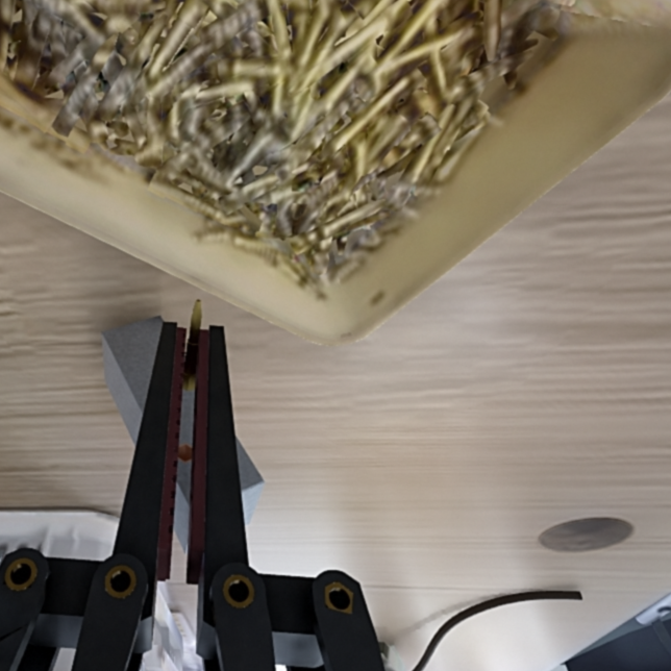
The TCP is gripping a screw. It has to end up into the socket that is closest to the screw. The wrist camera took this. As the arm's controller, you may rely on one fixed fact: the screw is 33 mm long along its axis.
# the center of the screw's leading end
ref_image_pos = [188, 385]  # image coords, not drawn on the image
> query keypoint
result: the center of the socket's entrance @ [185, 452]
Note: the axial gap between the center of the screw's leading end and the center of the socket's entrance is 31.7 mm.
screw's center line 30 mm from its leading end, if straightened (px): [195, 324]
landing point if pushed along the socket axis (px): [182, 435]
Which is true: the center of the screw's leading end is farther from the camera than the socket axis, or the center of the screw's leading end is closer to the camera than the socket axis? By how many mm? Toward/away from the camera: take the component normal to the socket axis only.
farther, 7.3 mm
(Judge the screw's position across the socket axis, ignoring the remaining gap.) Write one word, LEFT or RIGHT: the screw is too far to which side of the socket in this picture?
LEFT
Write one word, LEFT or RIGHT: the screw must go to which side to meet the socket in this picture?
RIGHT
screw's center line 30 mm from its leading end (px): [197, 309]
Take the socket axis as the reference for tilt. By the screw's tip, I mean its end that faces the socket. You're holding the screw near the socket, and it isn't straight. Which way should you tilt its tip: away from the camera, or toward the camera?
away
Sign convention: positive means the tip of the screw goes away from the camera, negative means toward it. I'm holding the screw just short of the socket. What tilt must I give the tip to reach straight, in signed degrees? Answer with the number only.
16
